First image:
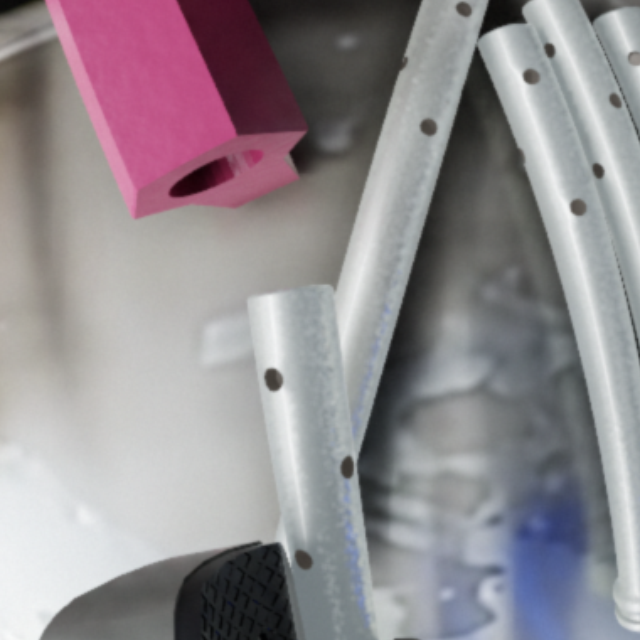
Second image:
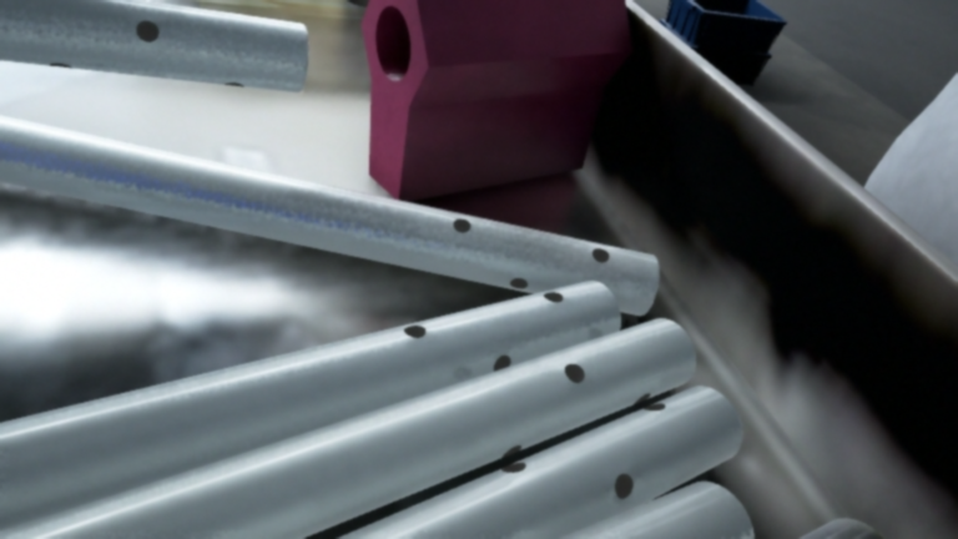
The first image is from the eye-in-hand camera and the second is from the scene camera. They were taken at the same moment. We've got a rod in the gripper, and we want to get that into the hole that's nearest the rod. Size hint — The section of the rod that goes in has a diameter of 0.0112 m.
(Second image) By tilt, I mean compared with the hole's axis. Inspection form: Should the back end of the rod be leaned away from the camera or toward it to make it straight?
The back end should be leaned 12° toward the camera.

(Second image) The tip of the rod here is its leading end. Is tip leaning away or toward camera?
toward

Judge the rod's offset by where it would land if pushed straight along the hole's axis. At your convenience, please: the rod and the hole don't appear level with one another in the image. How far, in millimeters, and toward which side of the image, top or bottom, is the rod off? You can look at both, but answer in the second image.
Toward the bottom, 1.5 mm

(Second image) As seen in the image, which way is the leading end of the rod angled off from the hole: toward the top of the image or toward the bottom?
bottom

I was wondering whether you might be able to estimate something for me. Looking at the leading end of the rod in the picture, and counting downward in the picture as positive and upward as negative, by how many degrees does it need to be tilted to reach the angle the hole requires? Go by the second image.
-11°

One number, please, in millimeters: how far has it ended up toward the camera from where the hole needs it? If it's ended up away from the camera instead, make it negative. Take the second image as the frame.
+2.0 mm
